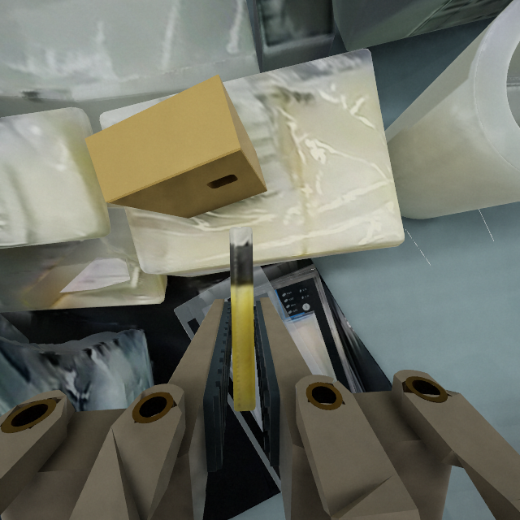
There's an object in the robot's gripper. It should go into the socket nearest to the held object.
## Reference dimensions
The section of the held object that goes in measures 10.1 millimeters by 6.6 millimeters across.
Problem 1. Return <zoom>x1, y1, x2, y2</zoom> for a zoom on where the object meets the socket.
<zoom>150, 80, 340, 270</zoom>
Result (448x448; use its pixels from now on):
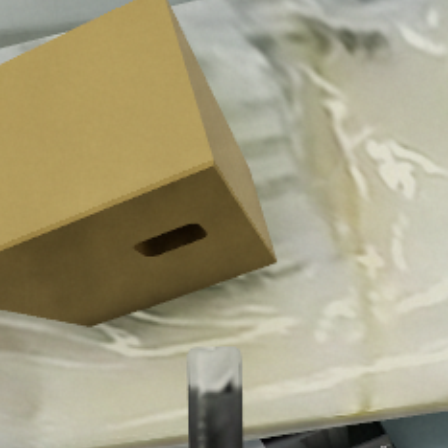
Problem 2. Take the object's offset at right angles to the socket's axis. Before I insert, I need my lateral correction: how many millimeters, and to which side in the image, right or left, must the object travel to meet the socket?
1.9 mm, left
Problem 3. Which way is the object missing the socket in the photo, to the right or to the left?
It's missing it to the right.
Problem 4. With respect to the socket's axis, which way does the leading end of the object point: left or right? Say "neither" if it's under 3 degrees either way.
right
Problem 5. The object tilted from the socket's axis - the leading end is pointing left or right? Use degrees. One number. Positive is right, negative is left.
15.7
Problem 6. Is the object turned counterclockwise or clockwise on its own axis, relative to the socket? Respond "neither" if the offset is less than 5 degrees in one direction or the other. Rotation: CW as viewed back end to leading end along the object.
clockwise
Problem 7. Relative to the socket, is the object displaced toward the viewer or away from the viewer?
Toward the viewer
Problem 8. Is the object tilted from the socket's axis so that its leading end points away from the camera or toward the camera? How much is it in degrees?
toward, 3.2 degrees
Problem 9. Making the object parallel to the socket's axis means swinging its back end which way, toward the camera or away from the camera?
toward
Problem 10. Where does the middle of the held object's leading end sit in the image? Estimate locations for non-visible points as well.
(214, 347)
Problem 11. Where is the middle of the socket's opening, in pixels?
(171, 240)
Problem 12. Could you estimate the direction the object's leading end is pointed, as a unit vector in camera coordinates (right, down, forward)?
[-0.02, -1.00, -0.07]
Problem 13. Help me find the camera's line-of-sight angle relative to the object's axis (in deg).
85.8 degrees
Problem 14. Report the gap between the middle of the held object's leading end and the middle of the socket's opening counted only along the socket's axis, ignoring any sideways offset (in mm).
21.8 mm
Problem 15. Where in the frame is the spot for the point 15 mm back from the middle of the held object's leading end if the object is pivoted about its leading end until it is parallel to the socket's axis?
(238, 424)
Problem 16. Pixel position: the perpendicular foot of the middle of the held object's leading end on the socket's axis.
(205, 352)
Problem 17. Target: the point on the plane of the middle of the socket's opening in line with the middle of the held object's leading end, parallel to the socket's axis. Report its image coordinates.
(179, 233)
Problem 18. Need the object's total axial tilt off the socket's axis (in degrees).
16.0 degrees
